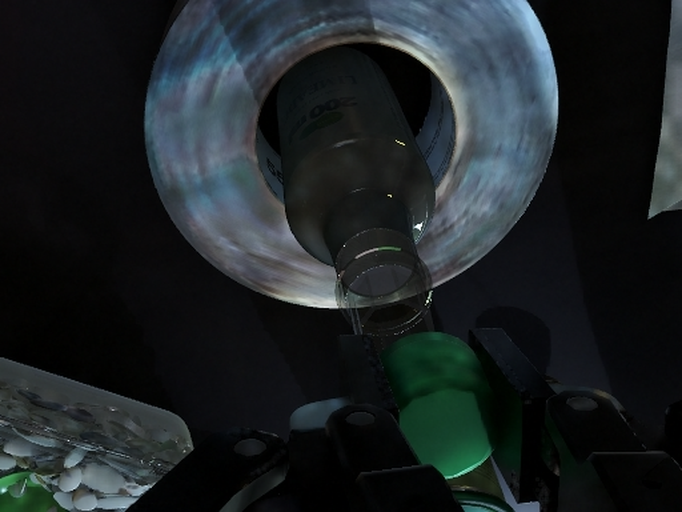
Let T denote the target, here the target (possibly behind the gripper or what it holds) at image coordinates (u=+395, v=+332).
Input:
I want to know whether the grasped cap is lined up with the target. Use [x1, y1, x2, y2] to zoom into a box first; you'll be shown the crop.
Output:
[210, 190, 500, 480]
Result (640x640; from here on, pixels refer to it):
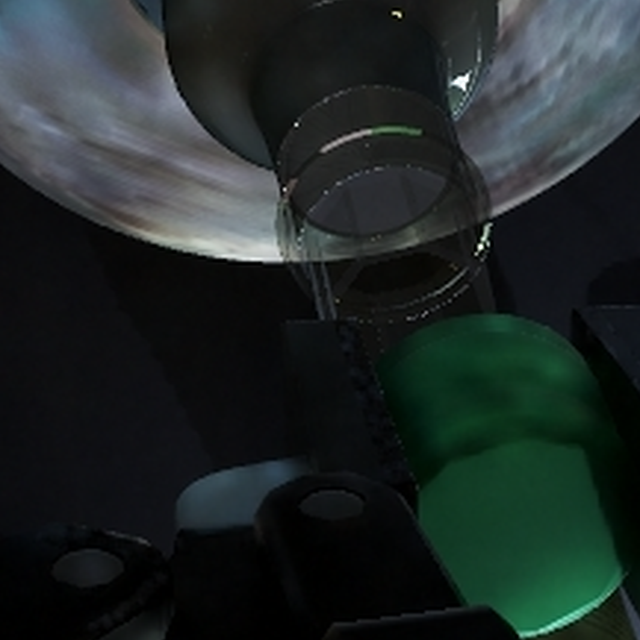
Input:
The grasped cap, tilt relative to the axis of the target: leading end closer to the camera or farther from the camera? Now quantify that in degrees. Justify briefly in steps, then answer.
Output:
If it were straight, the grasped cap would be seen about 43° from end-on
It's seen about 38° from end-on
Its rear end leans 43 - 38 = 5° closer to the camera, so its leading end points farther from the camera
Final answer: farther, 5 degrees
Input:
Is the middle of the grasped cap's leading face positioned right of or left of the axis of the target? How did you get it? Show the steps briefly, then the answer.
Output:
Leading end at x=472, y=418, target at x=408, y=315
Gap along the axis ≈ 20.3 mm
Pushed straight on, it lands at x=436, y=295
Its miss has a component of 32.1 px right
Scale that way ≈ 9.11 px/mm
Offset = 32.1 / 9.11 = 3.5 mm
Final answer: right
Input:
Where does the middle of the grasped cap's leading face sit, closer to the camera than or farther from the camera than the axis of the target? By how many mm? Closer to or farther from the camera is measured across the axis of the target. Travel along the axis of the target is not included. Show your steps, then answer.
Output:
Leading end at x=472, y=418, target at x=408, y=315
Gap along the axis ≈ 20.3 mm
Pushed straight on, it lands at x=436, y=295
Its miss has a component of 11.4 px closer to the camera
Scale that way ≈ 7.08 px/mm
Offset = 11.4 / 7.08 = 1.6 mm
Final answer: closer, 1.6 mm
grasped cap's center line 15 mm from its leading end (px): x=506, y=515
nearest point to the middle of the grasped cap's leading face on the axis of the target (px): x=441, y=439
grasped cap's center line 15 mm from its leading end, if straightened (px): x=504, y=527
